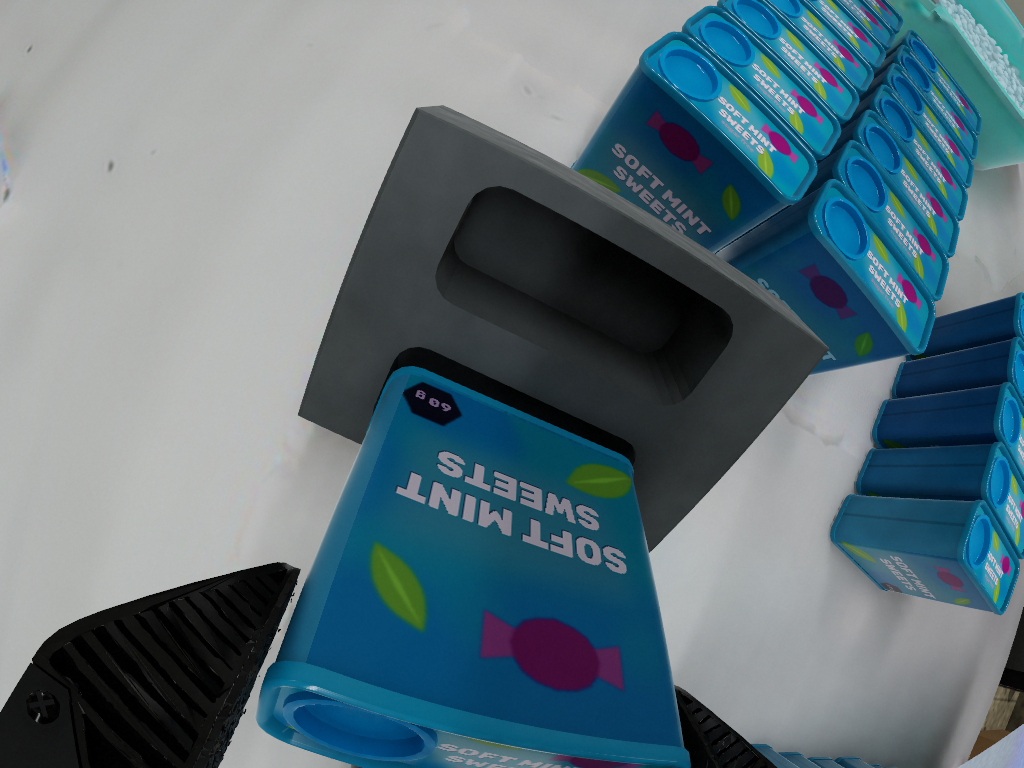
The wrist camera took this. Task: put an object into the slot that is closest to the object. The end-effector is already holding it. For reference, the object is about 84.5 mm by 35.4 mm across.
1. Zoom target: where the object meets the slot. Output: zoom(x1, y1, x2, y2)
zoom(220, 158, 830, 768)
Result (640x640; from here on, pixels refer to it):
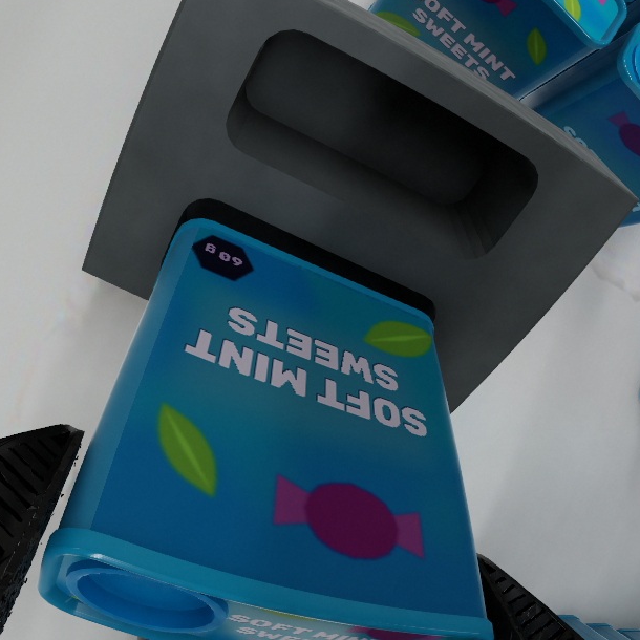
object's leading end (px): [295, 311]
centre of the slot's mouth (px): [299, 295]
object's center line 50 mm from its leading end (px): [285, 441]
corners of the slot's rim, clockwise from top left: [193, 188], [447, 306], [385, 379], [152, 281]
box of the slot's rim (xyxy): [152, 188, 447, 379]
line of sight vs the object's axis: 38°
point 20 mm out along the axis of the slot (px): [295, 337]
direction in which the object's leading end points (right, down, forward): [0.03, -0.50, 0.86]
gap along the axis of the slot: 5.9 mm
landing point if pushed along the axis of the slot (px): [297, 299]
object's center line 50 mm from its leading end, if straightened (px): [283, 442]
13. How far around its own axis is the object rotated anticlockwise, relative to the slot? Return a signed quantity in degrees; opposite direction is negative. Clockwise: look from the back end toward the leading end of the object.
+1
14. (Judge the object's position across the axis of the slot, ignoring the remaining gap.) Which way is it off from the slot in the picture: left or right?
Left
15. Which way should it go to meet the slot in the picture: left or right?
Right
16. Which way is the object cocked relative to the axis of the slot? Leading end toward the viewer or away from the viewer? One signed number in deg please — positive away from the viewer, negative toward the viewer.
+1
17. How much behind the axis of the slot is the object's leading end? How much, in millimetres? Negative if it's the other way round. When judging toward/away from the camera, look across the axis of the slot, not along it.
+1.9
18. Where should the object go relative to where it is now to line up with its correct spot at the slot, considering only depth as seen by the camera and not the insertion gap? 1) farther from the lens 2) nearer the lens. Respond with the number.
2
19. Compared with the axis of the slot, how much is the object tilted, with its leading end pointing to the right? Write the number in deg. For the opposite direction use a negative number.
-1
